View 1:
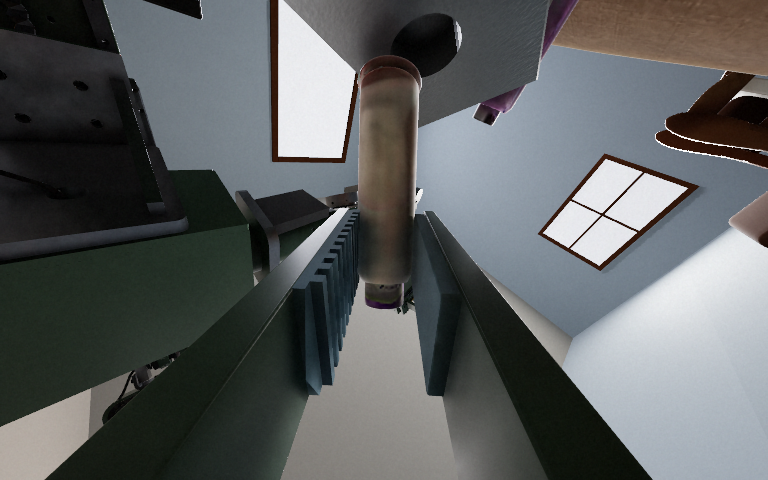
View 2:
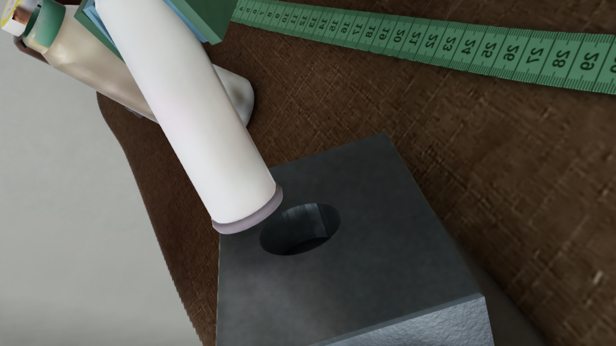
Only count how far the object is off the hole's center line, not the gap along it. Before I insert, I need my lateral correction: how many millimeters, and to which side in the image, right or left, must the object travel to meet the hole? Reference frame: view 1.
13.8 mm, right
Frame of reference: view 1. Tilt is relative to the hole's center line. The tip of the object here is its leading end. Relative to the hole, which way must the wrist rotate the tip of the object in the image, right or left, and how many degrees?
Left, 9 degrees
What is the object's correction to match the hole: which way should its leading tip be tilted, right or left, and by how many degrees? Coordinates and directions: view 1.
Left, 9 degrees
